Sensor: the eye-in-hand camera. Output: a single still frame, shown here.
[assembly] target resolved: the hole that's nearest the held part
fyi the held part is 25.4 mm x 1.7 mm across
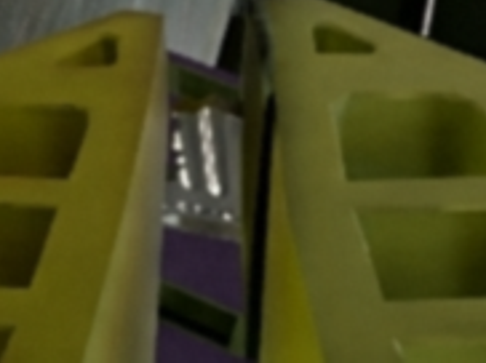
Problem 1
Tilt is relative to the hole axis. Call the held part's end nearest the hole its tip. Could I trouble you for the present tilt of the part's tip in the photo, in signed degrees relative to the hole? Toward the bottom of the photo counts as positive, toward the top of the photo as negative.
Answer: -3.6°
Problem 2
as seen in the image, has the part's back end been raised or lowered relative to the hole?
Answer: it's been lowered.
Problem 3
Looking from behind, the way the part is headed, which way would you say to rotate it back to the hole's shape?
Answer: Clockwise.
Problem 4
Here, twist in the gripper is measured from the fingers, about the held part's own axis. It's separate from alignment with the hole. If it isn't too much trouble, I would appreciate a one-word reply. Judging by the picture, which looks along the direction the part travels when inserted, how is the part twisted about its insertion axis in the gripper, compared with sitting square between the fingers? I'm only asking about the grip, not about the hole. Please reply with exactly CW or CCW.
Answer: CW
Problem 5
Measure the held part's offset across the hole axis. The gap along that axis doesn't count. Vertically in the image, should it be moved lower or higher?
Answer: Higher
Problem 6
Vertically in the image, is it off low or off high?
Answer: Low
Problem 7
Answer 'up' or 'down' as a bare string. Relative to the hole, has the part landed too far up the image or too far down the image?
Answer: down
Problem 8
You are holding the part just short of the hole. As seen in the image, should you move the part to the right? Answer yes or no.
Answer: No
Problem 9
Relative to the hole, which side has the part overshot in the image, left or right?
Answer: Right
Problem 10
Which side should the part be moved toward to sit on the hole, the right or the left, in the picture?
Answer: left
